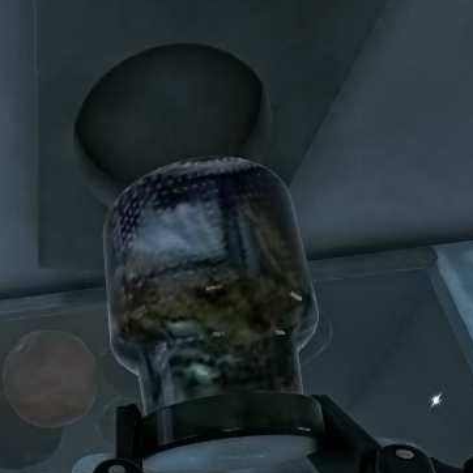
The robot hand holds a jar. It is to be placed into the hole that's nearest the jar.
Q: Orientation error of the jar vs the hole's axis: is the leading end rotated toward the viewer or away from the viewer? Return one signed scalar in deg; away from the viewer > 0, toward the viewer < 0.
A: -7.5

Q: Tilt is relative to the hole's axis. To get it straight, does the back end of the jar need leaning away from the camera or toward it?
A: Toward the camera

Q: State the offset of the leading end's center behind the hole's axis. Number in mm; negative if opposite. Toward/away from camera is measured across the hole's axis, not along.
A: 17.7

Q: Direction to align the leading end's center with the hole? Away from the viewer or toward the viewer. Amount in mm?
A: toward, 17.7 mm

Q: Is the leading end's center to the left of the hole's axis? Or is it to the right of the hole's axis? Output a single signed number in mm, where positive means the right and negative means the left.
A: 4.3
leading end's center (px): (194, 221)
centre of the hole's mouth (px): (171, 147)
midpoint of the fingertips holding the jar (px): (216, 422)
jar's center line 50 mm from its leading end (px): (212, 340)
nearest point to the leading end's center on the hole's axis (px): (177, 187)
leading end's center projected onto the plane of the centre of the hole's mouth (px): (188, 182)
